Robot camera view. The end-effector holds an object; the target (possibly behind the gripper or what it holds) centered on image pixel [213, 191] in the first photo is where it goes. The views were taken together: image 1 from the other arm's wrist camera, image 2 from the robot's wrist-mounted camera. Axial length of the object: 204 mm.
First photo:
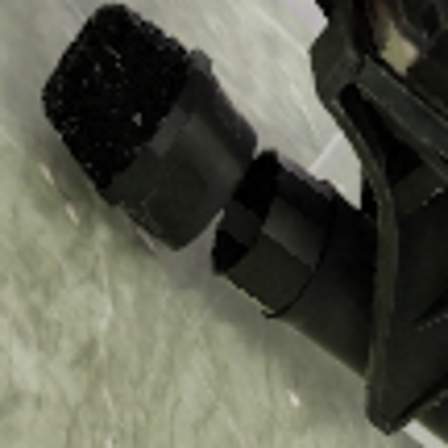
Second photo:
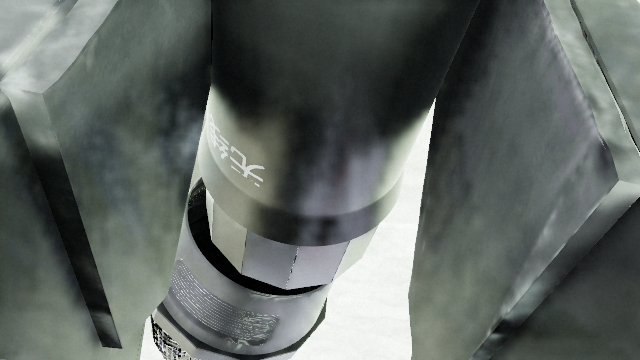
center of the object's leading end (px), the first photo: (244, 211)
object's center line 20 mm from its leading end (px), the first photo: (294, 247)
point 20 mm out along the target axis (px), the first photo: (259, 242)
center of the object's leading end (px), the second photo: (290, 213)
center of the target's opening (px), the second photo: (269, 223)
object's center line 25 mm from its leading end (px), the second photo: (306, 143)
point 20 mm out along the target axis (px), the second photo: (298, 170)
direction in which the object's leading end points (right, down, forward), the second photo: [-0.16, 0.58, 0.80]
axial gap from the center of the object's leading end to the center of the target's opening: 9.9 mm
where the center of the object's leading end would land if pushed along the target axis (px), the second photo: (276, 237)
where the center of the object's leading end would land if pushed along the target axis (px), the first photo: (220, 186)

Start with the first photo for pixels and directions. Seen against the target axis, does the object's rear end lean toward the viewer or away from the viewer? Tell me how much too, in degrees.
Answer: 8° away

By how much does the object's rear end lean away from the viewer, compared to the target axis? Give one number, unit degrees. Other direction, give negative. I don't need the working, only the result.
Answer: 8

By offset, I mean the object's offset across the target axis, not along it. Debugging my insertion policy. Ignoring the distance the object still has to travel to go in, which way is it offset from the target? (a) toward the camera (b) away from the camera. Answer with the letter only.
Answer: a

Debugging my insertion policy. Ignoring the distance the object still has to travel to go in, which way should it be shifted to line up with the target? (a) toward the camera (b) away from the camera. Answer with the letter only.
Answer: b

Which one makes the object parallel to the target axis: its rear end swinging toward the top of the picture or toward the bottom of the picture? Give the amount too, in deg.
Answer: 12° down

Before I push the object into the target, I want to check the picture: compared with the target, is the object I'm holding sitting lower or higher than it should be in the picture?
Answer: higher

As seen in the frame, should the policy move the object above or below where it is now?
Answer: Below
